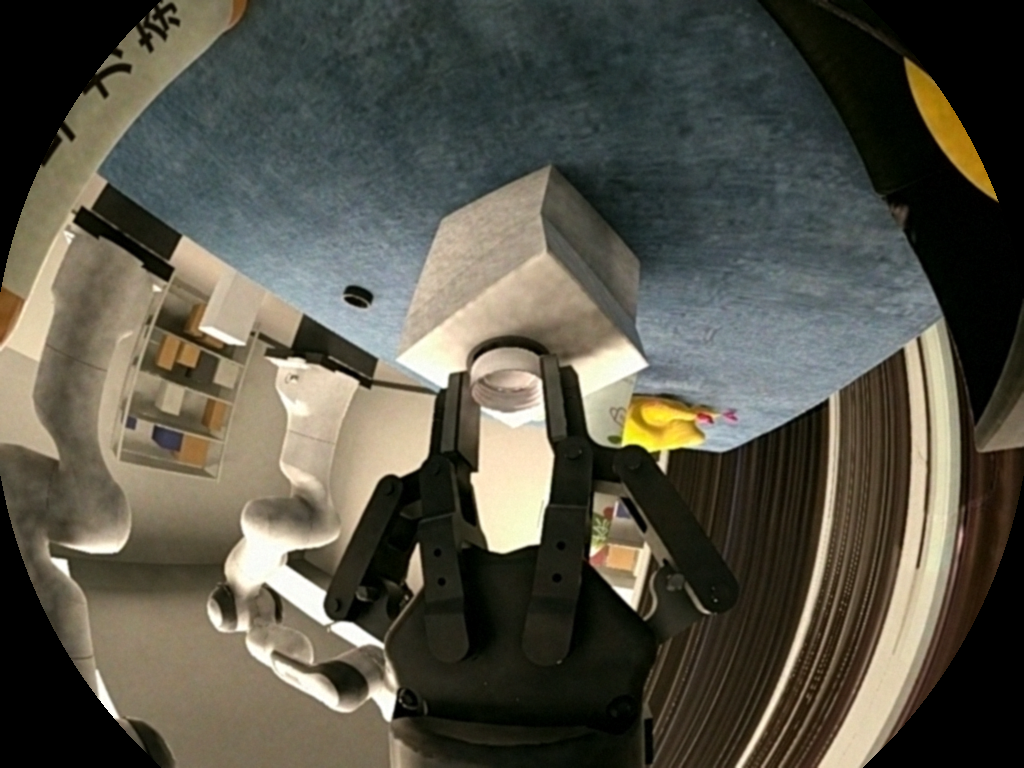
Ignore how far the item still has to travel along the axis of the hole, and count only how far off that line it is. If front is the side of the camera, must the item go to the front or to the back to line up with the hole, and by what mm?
To the back, 1.5 mm.
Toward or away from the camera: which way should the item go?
Away from the camera
